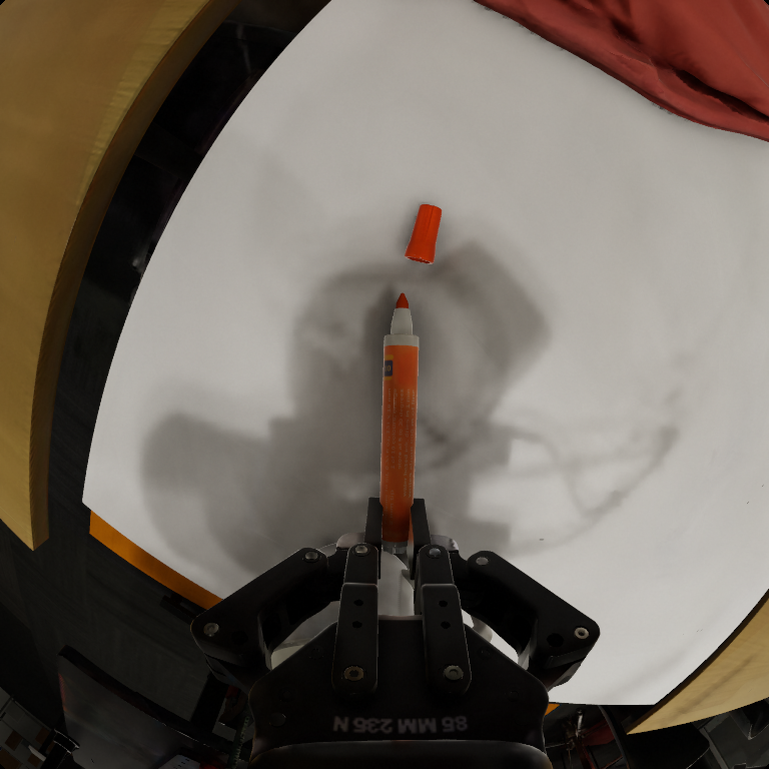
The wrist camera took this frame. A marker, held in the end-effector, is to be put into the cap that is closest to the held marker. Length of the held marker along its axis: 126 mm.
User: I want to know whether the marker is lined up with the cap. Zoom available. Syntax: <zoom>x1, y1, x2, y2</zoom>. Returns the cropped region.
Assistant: <zoom>350, 240, 490, 380</zoom>
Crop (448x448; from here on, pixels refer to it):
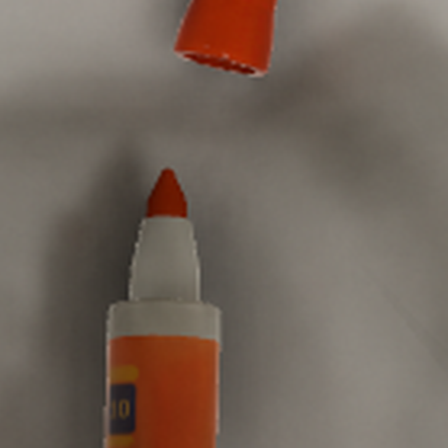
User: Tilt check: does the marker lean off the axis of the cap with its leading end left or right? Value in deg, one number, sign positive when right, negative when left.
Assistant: -12
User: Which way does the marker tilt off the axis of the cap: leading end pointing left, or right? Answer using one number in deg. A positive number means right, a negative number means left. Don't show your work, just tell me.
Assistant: -12
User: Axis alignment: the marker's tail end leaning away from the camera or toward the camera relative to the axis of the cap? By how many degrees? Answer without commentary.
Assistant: 15° toward
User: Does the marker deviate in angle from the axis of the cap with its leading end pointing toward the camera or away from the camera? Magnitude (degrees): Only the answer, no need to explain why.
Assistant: 15° away
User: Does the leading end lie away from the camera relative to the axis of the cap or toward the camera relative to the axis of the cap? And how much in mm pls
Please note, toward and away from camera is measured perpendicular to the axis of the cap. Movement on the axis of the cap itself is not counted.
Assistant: Hard to tell from this view: somewhere between 8 mm toward and 9 mm away. A closer look or another angle would help.
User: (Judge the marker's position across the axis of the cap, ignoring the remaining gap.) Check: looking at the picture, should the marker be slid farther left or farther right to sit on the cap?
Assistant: Farther right
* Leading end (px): (167, 167)
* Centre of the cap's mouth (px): (219, 63)
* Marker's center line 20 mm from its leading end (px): (165, 296)
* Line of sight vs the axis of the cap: 83°
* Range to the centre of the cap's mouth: 18.5 cm
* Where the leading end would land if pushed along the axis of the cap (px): (194, 55)
